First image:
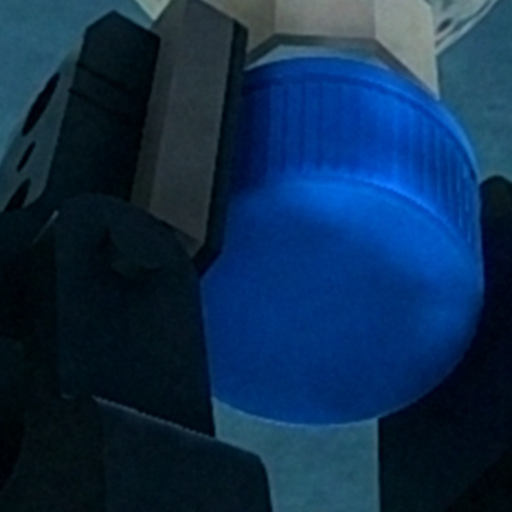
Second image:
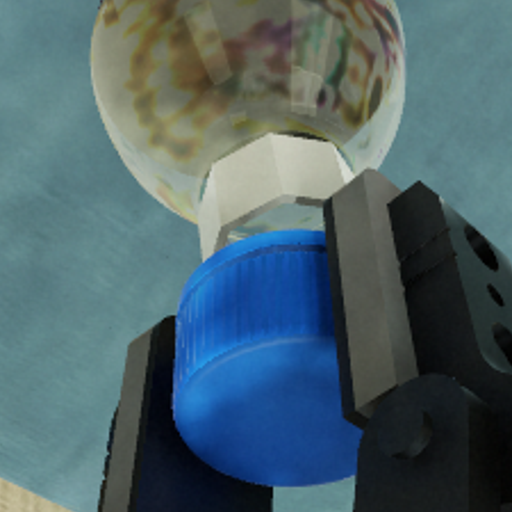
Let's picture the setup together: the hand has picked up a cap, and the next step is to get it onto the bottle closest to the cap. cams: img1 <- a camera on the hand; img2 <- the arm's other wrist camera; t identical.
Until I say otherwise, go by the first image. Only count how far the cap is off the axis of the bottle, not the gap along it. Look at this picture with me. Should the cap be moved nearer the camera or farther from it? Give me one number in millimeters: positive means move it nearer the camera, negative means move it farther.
-1.6 mm
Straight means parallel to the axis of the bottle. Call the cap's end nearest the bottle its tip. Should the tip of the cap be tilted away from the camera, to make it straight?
No
